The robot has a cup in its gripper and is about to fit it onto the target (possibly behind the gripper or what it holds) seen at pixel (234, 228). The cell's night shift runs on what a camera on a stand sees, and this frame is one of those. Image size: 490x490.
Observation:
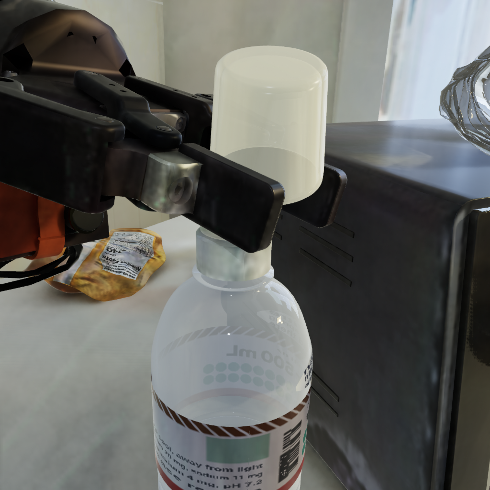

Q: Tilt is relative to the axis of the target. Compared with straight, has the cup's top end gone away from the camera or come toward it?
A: Toward
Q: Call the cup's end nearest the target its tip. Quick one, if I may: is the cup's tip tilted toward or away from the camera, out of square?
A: Away
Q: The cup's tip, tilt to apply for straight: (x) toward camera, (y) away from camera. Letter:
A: x
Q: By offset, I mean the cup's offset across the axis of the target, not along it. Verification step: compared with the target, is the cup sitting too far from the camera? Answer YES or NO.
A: YES
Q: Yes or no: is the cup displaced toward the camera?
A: No
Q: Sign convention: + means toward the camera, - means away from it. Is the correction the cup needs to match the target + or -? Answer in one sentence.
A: The correction is +.
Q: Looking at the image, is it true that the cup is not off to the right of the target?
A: No
